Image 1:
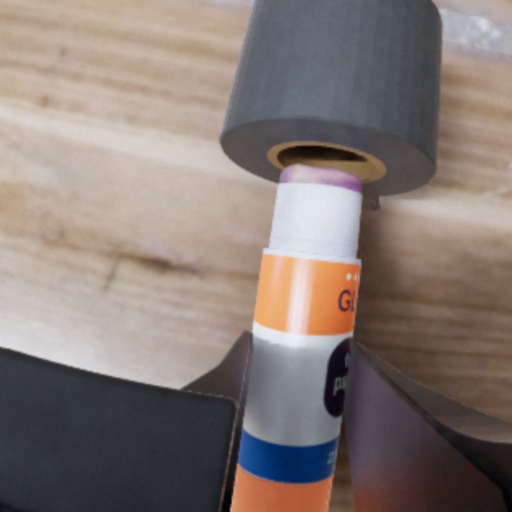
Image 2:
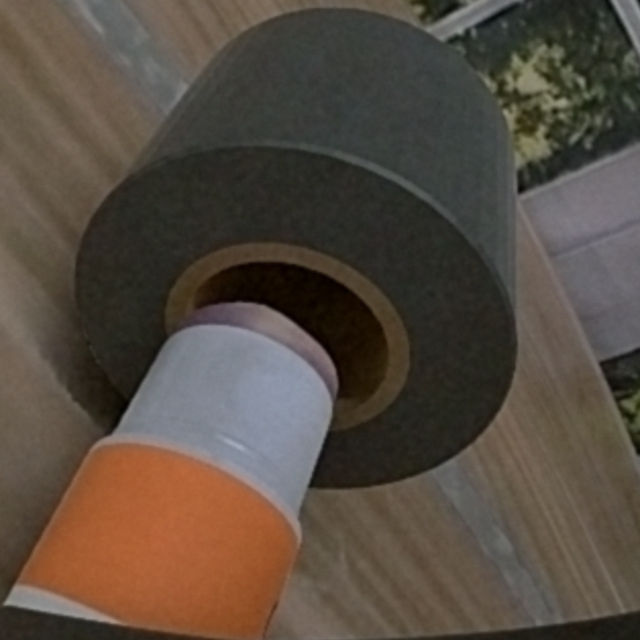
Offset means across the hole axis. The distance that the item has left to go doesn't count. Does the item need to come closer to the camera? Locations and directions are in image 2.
Yes.
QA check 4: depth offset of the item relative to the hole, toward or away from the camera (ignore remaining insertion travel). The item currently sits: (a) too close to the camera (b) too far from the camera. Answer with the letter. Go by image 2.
b
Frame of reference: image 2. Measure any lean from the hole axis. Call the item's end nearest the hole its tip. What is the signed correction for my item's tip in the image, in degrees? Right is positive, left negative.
-3°
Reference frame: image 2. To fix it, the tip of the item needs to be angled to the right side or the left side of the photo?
It needs to be angled to the left side.
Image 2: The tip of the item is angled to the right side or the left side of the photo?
It is angled to the right side.
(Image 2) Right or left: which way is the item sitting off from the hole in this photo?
left
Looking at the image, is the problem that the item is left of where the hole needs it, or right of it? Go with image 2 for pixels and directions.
It's left of it.
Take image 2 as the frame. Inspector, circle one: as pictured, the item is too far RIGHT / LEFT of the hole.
Left
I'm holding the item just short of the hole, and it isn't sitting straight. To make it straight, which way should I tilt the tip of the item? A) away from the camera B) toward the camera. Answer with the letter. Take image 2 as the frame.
A
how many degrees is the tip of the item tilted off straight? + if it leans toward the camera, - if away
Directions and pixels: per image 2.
+7°
